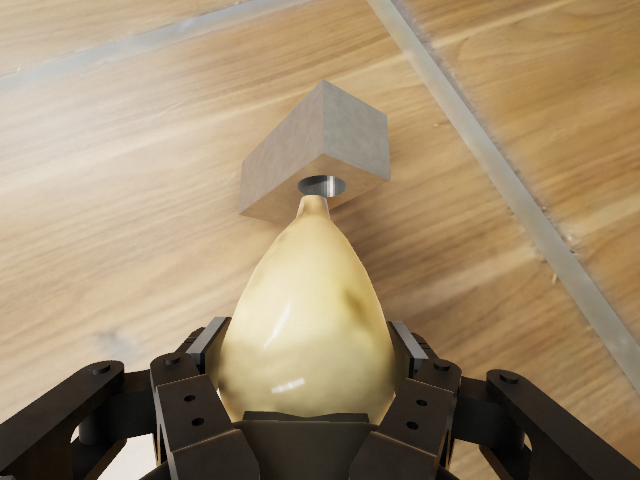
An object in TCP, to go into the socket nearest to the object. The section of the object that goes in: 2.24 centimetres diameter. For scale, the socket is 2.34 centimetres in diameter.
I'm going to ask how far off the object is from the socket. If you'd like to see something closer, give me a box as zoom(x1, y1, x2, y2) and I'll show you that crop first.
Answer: zoom(200, 120, 460, 380)
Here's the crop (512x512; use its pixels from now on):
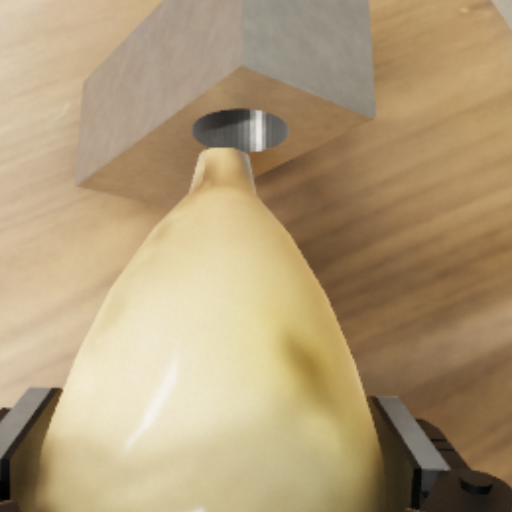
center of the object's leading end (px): (224, 154)
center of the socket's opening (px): (240, 132)
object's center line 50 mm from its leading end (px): (216, 366)
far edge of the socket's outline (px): (239, 152)
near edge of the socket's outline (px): (241, 108)
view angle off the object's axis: 66°
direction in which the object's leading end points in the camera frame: [0.03, -0.96, 0.29]
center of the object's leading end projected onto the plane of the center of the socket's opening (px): (224, 134)
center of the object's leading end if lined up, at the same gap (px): (240, 151)
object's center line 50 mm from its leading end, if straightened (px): (221, 366)
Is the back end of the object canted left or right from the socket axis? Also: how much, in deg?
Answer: left, 1°
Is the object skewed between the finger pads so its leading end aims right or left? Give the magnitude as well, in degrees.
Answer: 0°
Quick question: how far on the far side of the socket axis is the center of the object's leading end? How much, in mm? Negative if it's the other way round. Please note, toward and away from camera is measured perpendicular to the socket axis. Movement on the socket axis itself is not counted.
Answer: 1
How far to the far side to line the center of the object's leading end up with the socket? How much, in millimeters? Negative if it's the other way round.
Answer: -1
